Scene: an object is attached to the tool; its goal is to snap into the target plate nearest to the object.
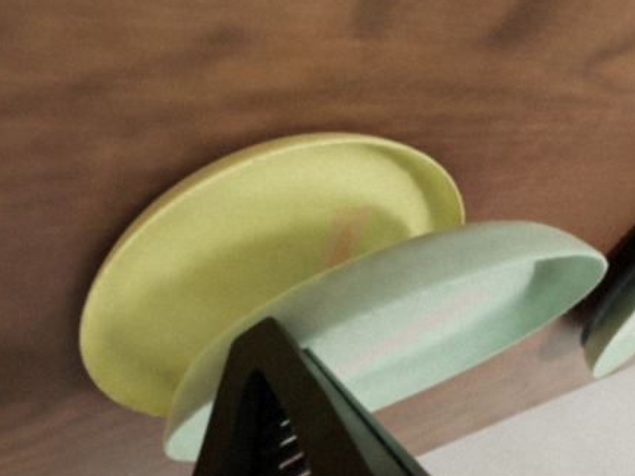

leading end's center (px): [373, 326]
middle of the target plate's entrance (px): [299, 307]
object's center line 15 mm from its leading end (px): [386, 357]
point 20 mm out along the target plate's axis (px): [315, 340]
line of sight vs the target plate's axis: 57.1°
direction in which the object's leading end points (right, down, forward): [-0.36, -0.82, 0.45]
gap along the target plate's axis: 29 mm
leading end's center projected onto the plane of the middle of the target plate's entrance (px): [345, 280]
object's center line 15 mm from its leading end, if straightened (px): [389, 353]

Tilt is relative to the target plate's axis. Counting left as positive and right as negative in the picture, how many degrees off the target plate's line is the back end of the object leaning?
6.7°

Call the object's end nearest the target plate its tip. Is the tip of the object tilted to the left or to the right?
The tip is tilted to the right.

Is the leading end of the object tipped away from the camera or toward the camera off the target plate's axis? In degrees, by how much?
11.7° toward
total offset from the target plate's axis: 26 mm
